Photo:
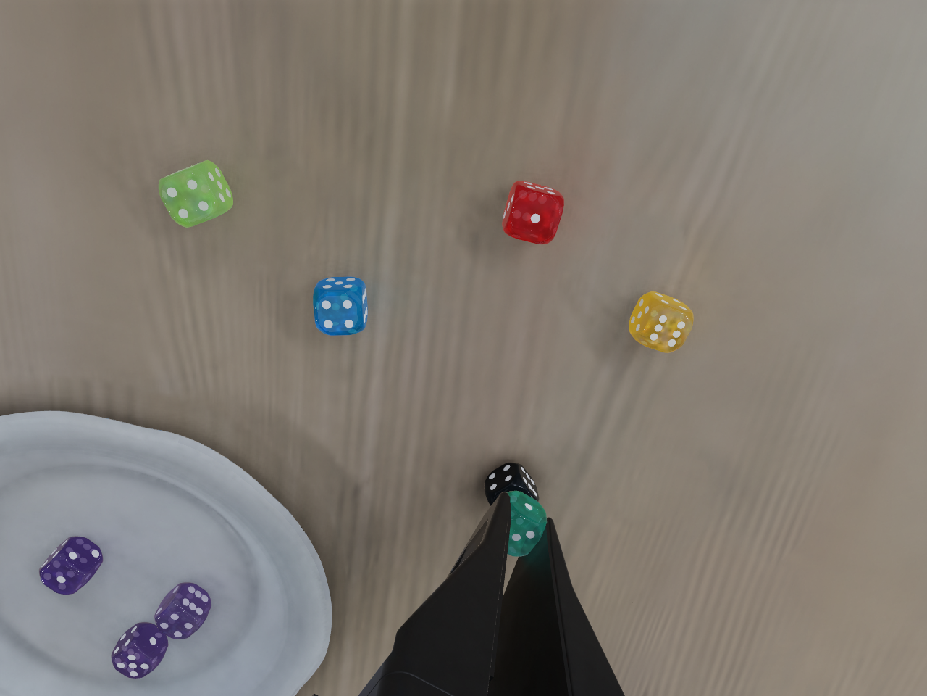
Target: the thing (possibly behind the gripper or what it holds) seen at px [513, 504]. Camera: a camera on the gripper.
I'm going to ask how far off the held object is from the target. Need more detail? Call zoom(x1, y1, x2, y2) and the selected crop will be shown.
zoom(440, 400, 590, 550)
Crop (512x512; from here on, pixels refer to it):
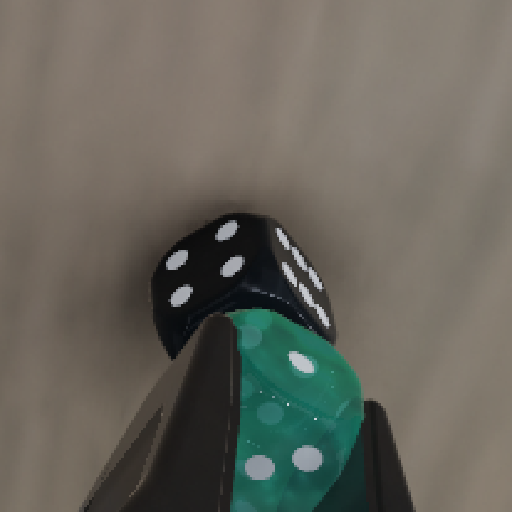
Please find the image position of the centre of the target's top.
[249, 354]
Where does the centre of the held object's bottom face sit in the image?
[259, 374]
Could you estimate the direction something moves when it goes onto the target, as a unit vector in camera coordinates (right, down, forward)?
[-0.02, -0.41, 0.91]
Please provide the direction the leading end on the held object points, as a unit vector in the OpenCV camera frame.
[0.07, -0.34, 0.94]
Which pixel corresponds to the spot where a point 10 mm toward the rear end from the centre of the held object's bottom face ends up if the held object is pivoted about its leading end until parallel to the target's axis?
[270, 447]
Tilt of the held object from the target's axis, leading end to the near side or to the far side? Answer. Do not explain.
Far side
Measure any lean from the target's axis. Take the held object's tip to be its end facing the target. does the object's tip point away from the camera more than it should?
yes
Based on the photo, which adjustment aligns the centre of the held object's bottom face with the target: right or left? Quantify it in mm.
Left, 0.6 mm
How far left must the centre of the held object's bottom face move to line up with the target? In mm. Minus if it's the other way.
0.6
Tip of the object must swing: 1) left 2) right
1
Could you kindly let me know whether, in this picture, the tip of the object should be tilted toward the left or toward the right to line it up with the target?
The tip should be tilted toward the left.
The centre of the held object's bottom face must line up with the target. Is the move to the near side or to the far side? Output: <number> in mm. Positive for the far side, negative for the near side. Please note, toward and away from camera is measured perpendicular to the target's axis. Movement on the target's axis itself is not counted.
5.0
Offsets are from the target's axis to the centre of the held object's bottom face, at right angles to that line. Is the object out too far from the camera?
No
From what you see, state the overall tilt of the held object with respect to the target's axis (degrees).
7.2°
